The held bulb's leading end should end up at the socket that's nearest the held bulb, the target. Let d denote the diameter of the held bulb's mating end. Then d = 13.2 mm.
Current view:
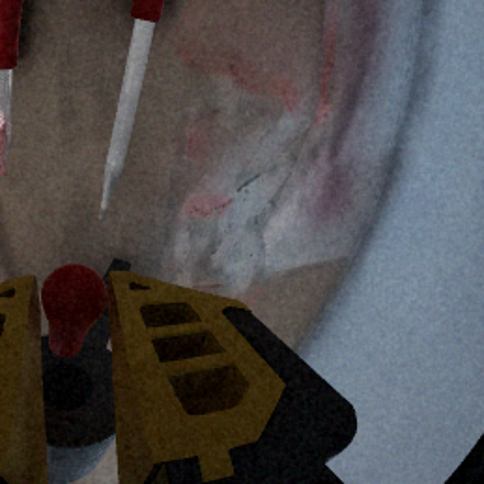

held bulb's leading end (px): x=65, y=342
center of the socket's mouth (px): x=66, y=385
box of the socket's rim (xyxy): [38, 363, 94, 409]
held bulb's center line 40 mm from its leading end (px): x=77, y=281
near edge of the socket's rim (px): x=61, y=408
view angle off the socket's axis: 31°
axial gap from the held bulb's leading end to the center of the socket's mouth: 10 mm
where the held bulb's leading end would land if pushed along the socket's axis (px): x=61, y=360
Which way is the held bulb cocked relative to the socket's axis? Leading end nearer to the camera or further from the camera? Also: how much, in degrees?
further, 17°
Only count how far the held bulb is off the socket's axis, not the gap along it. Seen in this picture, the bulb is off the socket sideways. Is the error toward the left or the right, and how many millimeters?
Toward the left, 3 mm
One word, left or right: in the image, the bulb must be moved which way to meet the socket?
right
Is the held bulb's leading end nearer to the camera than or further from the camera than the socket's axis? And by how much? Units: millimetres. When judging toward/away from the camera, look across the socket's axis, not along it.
further, 10 mm
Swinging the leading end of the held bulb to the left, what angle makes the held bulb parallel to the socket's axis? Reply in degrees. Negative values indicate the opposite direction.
0
